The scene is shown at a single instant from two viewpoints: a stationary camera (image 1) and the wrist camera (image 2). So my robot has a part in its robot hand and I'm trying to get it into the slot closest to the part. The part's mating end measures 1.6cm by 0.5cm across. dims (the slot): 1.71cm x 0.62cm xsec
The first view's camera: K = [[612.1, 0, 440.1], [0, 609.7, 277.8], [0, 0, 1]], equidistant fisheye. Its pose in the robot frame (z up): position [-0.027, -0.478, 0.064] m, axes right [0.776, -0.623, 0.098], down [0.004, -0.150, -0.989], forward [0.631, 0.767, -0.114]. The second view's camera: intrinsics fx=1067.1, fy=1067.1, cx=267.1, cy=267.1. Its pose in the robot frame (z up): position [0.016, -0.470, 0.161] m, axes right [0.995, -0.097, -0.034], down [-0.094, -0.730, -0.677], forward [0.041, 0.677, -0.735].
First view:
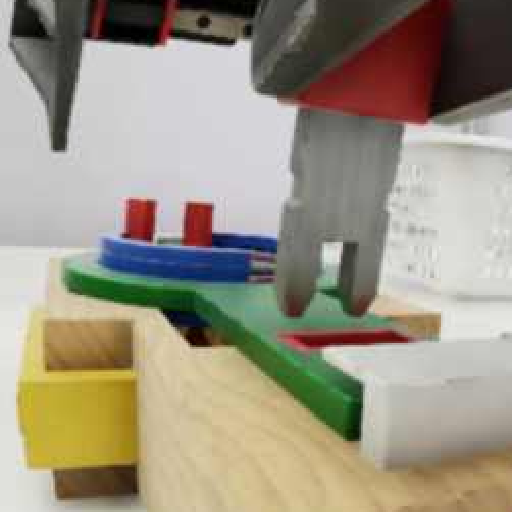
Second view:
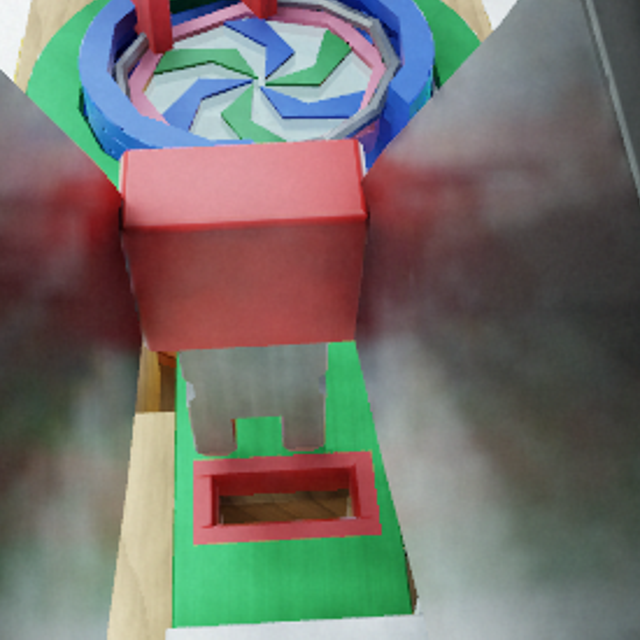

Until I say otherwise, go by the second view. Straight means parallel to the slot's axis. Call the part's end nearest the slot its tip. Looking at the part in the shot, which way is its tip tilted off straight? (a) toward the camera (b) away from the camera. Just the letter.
b
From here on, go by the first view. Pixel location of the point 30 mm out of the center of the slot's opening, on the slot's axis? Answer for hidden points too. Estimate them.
[372, 140]
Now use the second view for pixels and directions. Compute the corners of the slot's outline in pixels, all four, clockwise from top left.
[214, 477], [351, 469], [357, 515], [215, 523]
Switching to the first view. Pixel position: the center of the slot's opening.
[354, 339]
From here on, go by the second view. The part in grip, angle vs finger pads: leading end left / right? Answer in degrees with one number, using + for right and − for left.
0
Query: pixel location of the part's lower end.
[260, 446]
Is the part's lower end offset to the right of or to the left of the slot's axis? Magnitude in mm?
left, 2.7 mm
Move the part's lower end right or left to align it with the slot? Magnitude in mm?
right, 2.7 mm
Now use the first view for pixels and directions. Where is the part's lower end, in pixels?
[322, 315]
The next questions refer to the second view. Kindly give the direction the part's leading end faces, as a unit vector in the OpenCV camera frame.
[0.02, 0.58, 0.81]
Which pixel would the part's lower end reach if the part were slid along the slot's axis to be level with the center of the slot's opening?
[260, 456]
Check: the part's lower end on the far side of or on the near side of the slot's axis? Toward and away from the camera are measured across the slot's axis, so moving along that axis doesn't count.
far side
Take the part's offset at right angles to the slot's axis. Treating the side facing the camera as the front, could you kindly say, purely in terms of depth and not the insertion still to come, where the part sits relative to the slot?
Behind it
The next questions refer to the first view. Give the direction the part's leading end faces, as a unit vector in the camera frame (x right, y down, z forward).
[-0.17, 0.96, 0.21]
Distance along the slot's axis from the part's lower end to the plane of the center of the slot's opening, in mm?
2.5 mm
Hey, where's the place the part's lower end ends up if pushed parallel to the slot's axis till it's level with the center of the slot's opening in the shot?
[321, 331]
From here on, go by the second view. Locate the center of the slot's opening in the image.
[284, 496]
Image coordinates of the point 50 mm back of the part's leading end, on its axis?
[243, 195]
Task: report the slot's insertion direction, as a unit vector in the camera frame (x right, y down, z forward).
[0.03, 0.68, 0.74]
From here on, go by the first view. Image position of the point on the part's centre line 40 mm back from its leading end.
[362, 58]
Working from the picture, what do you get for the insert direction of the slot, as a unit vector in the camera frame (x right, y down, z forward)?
[-0.10, 0.99, 0.11]
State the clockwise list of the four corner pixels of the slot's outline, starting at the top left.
[293, 336], [392, 332], [414, 341], [310, 347]
